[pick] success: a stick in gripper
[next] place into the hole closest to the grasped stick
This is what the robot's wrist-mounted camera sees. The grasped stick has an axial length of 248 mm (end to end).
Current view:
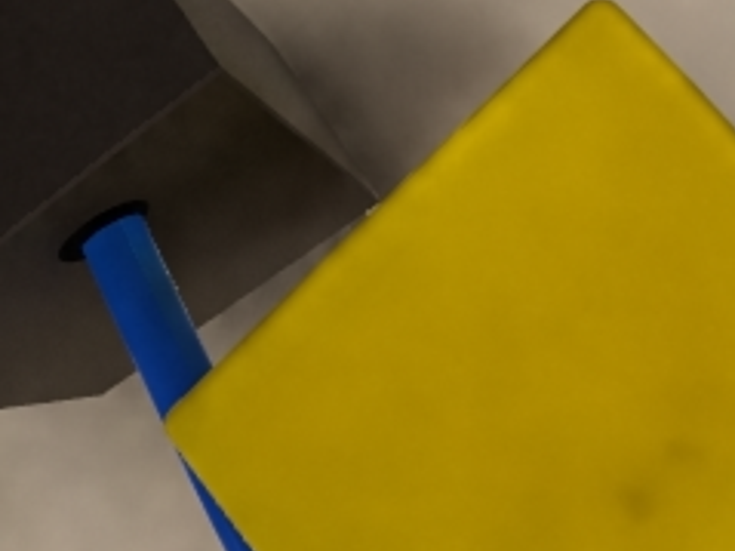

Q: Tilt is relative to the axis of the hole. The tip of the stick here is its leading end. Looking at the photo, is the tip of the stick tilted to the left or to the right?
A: To the right.
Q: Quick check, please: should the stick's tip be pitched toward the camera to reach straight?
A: No
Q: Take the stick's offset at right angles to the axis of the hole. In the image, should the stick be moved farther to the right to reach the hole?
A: No
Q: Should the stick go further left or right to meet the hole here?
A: left
